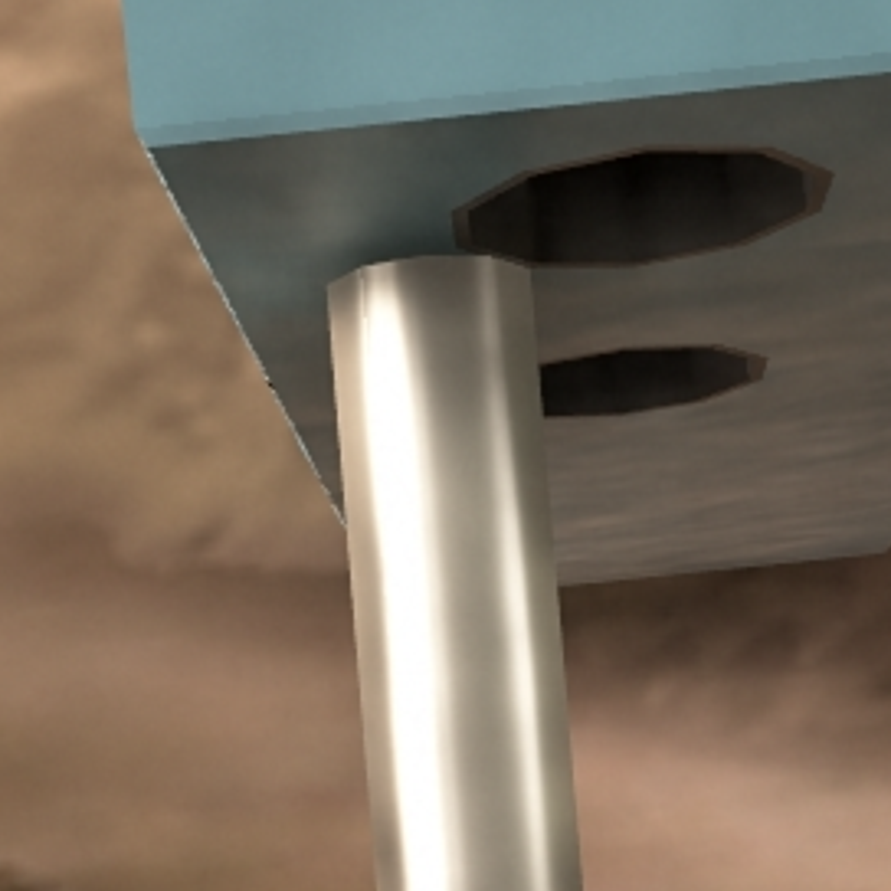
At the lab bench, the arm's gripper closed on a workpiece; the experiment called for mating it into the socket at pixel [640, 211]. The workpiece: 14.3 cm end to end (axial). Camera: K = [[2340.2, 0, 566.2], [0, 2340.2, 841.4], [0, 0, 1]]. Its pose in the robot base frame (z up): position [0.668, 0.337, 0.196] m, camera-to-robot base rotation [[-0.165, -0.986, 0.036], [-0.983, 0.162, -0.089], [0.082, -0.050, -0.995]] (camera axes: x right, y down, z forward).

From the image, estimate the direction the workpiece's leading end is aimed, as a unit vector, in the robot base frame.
[1.00, -0.08, 0.01]

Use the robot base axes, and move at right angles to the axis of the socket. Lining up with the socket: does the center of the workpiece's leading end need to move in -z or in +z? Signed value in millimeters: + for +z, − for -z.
6.0

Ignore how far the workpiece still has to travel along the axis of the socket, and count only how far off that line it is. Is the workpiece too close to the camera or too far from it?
Too far

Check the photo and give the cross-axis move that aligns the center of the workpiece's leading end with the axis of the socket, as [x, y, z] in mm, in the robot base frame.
[-0.5, -8.4, 6.0]

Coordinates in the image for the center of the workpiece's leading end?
(430, 285)

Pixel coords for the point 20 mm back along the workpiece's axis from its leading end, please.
(469, 753)

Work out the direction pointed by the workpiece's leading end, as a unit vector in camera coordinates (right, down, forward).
[-0.08, -1.00, 0.04]

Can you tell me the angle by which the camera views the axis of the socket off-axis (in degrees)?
72.8°

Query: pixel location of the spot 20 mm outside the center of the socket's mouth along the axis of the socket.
(692, 703)

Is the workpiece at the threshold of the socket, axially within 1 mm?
yes

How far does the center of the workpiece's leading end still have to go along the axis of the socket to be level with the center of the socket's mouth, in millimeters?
0.6 mm

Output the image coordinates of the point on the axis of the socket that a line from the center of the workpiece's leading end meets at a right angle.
(642, 226)

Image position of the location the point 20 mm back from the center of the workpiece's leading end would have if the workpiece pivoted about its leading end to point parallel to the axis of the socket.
(477, 752)

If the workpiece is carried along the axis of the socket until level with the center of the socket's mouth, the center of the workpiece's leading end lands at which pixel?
(428, 271)

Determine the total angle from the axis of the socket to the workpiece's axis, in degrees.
1.1°
